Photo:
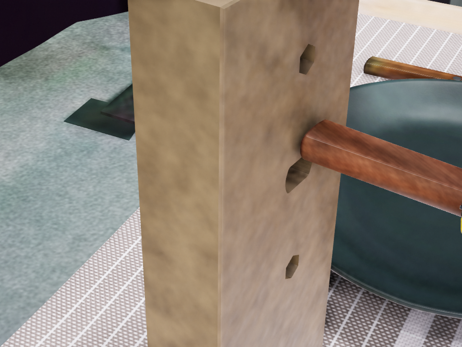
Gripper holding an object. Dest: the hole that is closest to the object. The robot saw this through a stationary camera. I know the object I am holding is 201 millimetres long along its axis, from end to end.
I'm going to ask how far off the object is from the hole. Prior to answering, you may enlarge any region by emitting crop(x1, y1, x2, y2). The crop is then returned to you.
crop(212, 0, 462, 250)
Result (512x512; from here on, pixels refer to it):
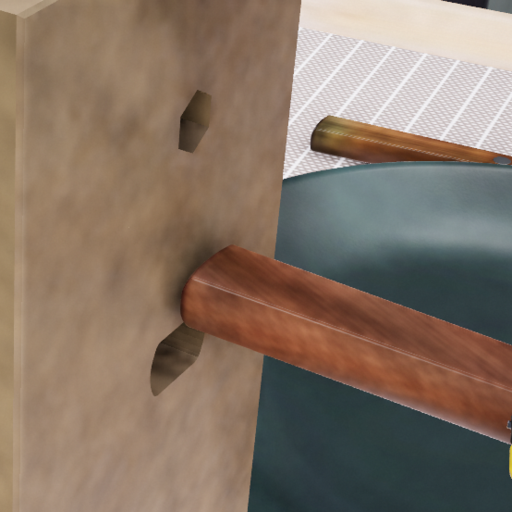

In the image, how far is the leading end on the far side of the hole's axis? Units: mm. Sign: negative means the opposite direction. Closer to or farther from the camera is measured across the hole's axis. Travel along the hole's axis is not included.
-4

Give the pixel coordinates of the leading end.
(197, 280)

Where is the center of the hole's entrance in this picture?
(178, 352)

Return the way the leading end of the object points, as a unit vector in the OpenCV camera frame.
[-0.82, -0.33, 0.46]

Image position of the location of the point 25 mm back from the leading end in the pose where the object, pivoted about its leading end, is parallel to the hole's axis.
(337, 330)

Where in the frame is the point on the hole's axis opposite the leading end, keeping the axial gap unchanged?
(181, 353)

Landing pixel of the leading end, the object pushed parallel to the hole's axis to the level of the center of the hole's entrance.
(193, 279)
